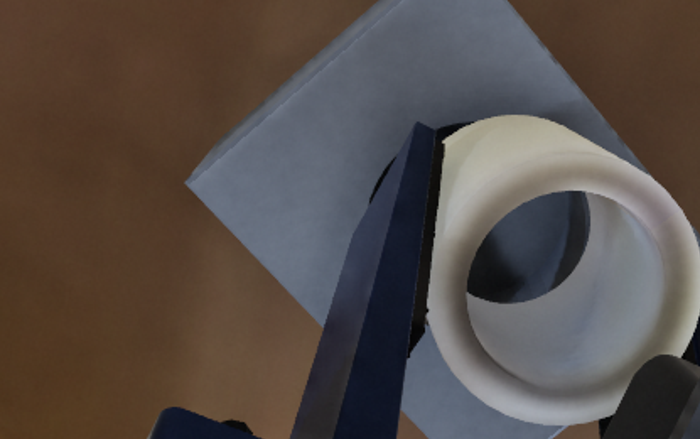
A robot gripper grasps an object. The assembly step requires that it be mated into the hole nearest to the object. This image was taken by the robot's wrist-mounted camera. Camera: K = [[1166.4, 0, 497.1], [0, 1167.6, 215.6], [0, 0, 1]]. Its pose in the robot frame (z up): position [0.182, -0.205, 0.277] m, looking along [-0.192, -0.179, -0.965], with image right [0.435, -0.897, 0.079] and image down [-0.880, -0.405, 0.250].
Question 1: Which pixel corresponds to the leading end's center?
[511, 225]
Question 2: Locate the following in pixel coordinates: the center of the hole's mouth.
[476, 230]
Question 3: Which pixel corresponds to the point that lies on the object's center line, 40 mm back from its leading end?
[558, 279]
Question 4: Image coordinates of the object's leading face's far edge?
[541, 326]
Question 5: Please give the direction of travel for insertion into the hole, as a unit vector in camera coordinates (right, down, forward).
[-0.08, -0.25, 0.96]
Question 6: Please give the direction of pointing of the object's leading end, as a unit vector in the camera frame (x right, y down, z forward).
[-0.17, -0.20, 0.96]
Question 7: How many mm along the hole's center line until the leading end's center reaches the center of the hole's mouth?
8.2 mm
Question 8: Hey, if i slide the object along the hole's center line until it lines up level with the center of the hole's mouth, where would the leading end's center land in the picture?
[507, 214]
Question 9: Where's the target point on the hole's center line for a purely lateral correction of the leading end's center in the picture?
[478, 242]
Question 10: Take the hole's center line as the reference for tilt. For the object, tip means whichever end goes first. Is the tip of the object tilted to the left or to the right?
The tip is tilted to the left.
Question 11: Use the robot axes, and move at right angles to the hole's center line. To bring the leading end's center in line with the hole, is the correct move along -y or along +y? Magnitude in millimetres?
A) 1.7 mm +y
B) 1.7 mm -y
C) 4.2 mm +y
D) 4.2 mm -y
C
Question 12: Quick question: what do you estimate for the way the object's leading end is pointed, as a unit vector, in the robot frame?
[-0.08, 0.06, -0.99]
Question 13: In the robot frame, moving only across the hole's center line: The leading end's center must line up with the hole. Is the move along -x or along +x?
-x
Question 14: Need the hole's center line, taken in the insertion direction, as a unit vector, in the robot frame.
[0.00, 0.00, -1.00]
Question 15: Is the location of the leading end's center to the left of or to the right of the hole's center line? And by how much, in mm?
Right, 6.8 mm
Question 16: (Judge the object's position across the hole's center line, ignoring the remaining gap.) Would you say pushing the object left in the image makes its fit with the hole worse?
No
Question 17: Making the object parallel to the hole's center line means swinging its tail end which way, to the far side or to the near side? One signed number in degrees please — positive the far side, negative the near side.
1
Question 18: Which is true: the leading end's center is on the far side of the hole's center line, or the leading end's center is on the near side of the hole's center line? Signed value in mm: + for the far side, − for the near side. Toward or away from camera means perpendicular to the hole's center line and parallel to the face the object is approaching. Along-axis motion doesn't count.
-1.3
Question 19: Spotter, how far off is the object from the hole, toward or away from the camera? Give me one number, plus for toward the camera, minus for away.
+1.3 mm
